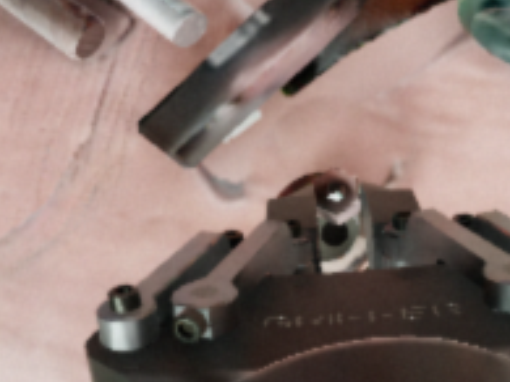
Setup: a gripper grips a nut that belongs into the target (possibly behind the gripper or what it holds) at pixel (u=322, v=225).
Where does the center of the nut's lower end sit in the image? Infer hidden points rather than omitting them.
(336, 202)
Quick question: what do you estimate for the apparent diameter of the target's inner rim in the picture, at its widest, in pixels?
77 px
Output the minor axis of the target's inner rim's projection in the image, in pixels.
73 px
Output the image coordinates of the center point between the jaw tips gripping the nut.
(335, 187)
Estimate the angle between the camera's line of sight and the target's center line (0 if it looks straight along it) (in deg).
13.7°
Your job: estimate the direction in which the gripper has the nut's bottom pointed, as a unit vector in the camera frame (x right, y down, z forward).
[0.04, 0.53, 0.85]
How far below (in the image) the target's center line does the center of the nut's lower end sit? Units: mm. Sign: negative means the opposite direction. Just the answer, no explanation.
-3.2
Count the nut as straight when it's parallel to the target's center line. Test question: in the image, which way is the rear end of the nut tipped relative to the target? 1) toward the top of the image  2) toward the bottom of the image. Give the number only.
1
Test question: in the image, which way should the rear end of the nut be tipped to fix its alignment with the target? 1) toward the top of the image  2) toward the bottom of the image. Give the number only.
2
